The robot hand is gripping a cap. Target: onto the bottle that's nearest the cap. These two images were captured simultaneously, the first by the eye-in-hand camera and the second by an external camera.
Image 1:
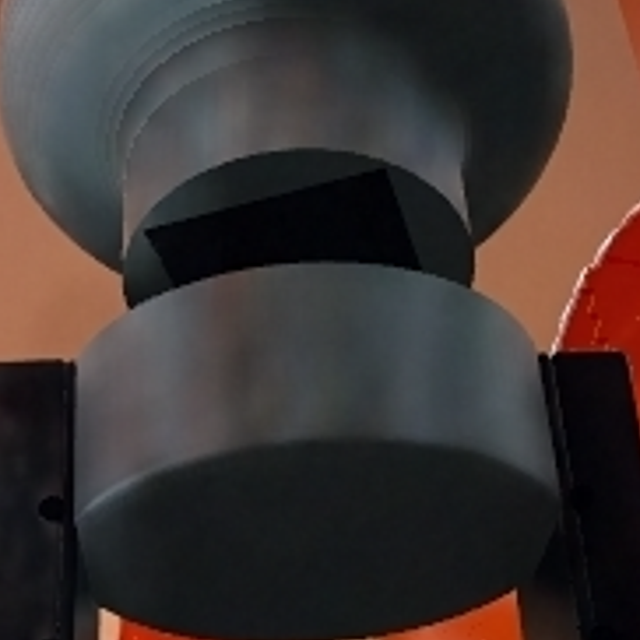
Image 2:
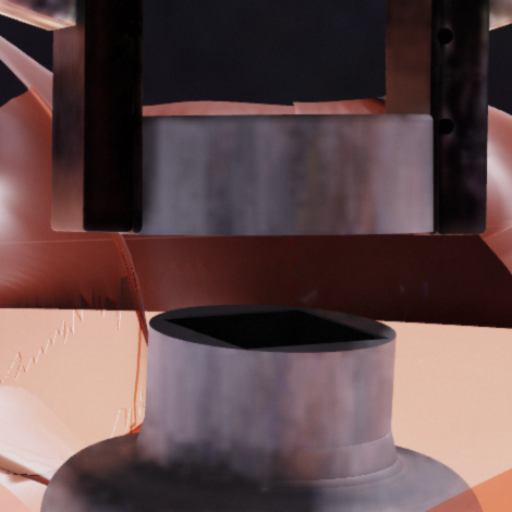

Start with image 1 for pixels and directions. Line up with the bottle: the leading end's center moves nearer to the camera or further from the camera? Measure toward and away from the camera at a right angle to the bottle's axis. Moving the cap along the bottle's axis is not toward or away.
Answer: Nearer

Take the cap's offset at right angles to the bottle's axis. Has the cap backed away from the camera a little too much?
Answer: Yes

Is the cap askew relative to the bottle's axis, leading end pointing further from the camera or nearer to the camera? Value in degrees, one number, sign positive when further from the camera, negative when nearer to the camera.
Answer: -9

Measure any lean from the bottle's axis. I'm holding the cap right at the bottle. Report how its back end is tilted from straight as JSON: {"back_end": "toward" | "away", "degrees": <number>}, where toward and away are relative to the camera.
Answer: {"back_end": "away", "degrees": 9}

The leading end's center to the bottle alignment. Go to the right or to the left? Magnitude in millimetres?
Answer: Right, 0.4 mm

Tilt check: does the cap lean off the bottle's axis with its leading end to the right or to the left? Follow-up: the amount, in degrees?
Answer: 0 degrees

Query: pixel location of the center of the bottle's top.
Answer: (299, 281)

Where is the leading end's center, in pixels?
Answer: (303, 397)

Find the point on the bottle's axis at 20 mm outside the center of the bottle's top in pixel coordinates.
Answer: (313, 466)

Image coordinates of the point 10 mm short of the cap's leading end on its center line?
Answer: (311, 506)

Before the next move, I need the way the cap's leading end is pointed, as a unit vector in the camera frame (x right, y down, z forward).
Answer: [-0.06, -0.85, 0.52]

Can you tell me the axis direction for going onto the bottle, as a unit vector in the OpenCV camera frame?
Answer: [-0.05, -0.76, 0.65]

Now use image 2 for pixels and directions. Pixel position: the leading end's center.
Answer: (276, 232)

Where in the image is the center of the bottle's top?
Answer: (272, 327)

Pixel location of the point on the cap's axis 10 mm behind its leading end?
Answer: (275, 151)

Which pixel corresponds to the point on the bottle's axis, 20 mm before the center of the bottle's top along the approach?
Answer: (279, 168)

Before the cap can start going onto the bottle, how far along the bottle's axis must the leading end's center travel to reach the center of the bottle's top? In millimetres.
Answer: 11.7 mm

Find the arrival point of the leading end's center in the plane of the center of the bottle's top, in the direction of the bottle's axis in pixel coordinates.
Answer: (271, 324)

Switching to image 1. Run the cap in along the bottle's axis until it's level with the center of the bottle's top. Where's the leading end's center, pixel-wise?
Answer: (295, 294)
